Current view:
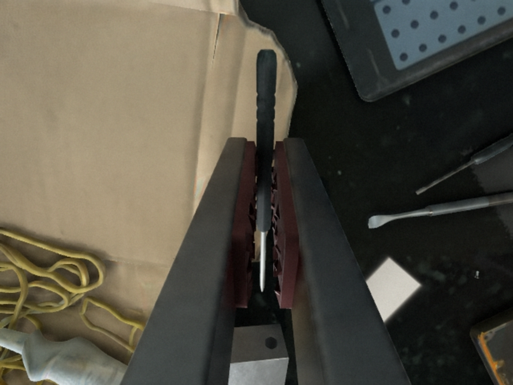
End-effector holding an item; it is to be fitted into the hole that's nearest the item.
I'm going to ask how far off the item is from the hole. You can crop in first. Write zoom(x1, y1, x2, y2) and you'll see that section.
zoom(170, 210, 330, 370)
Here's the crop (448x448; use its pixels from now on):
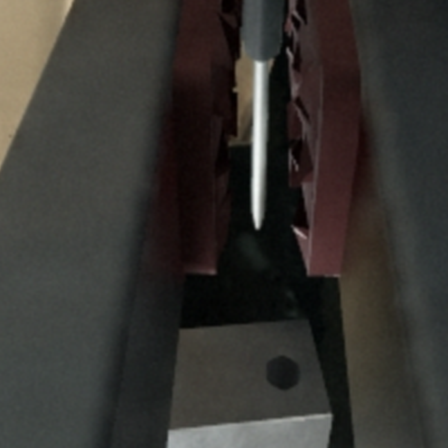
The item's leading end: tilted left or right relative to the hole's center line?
right
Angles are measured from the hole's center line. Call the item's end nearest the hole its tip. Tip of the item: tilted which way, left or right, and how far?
2° to the right
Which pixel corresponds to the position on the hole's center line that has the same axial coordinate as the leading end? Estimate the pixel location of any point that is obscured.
(297, 251)
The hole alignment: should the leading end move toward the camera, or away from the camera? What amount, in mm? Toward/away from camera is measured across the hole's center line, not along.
4 mm toward
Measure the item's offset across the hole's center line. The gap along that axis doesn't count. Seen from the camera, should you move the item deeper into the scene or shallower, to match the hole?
Shallower
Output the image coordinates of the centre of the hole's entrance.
(282, 372)
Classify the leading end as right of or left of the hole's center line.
left
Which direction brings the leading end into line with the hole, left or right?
right
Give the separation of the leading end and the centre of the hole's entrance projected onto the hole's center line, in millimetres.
25
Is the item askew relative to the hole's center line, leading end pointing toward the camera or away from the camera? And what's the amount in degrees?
9° away
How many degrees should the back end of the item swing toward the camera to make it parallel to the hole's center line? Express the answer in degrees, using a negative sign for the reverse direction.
-9
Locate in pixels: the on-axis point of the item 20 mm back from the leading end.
(259, 125)
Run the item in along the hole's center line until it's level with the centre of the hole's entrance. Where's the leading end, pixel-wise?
(247, 345)
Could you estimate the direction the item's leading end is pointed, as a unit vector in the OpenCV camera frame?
[0.00, 0.84, 0.54]
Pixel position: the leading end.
(258, 225)
